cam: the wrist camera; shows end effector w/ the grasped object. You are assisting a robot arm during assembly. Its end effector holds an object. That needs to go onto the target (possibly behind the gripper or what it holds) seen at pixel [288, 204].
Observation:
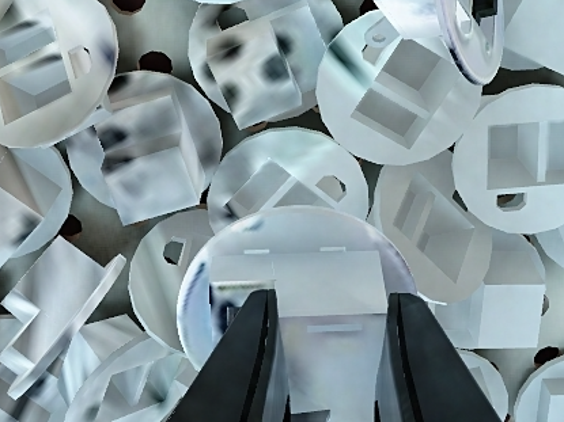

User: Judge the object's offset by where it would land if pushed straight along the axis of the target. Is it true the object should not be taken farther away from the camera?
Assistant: No
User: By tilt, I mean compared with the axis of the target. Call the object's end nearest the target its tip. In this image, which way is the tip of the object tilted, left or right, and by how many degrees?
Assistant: Right, 1.6 degrees
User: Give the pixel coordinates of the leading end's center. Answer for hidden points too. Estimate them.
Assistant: [297, 305]
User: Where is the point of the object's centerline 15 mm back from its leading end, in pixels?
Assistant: [301, 382]
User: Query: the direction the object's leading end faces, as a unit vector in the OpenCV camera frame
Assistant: [-0.03, -0.27, 0.96]
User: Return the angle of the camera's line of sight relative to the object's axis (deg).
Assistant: 36.0
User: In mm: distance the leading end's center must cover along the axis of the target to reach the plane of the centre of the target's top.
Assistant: 47 mm
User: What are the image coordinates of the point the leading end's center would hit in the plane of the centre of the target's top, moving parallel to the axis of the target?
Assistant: [284, 160]
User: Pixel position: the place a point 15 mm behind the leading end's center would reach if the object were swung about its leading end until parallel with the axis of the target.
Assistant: [305, 381]
